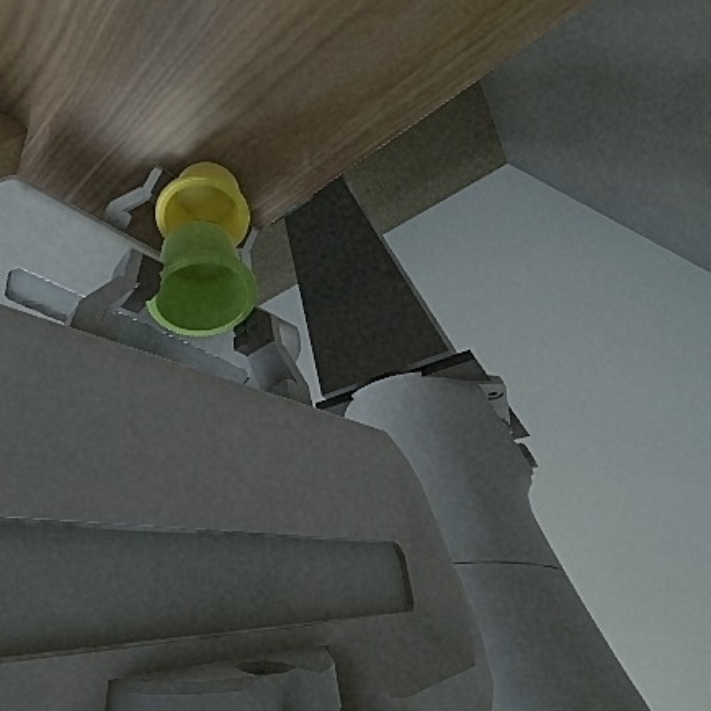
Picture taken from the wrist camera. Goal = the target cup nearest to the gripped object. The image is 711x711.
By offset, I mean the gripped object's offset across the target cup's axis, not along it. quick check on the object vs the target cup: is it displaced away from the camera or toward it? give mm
away from the camera, 7.1 mm
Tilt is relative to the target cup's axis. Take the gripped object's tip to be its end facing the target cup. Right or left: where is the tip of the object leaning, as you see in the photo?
left
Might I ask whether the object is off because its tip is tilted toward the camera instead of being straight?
No
